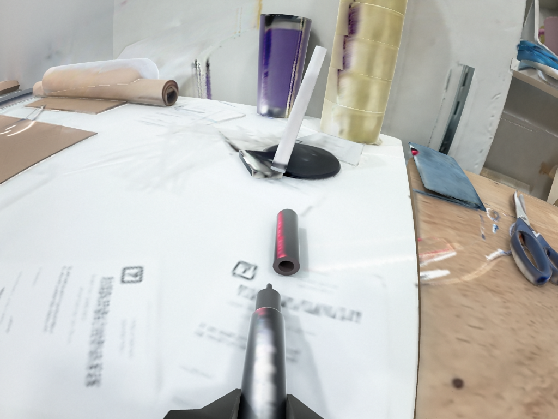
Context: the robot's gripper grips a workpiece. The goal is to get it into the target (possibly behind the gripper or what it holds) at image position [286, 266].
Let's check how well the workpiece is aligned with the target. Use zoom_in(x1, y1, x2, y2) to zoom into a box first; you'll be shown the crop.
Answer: zoom_in(220, 240, 340, 360)
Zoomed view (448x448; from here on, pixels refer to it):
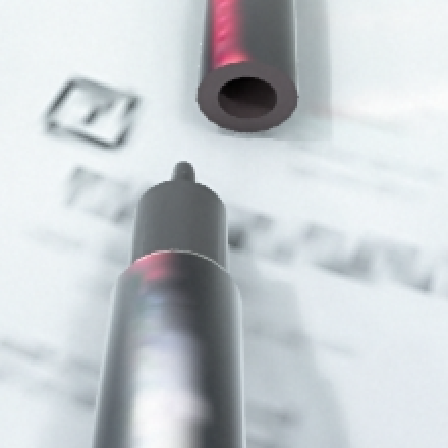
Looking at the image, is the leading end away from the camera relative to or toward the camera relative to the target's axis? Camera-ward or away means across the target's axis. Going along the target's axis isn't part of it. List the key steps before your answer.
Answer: Leading end at (183, 168), target at (247, 98)
Gap along the axis ≈ 18.4 mm
Pushed straight in, it lands at (191, 74)
Its miss has a component of 21.0 px toward the camera
Scale that way ≈ 4.74 px/mm
Offset = 21.0 / 4.74 = 4.4 mm
So: toward
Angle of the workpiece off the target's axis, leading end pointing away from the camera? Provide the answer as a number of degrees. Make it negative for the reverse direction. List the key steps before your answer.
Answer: If it were straight, the workpiece would be seen about 49° from end-on
It's seen about 31° from end-on
Its tail end leans 49 - 31 = 18° toward the camera, so its leading end points away from the camera
So: +18
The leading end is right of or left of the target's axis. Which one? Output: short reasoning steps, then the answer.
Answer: Leading end at (183, 168), target at (247, 98)
Gap along the axis ≈ 18.4 mm
Pushed straight in, it lands at (191, 74)
Its miss has a component of 57.1 px left
Scale that way ≈ 6.73 px/mm
Offset = 57.1 / 6.73 = 8.5 mm
So: left
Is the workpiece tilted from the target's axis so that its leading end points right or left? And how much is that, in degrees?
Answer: left, 1 degree
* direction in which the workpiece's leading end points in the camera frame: [0.00, -0.27, 0.96]
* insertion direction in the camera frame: [0.04, -0.56, 0.83]
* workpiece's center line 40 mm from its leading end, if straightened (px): (162, 434)
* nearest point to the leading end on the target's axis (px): (245, 192)
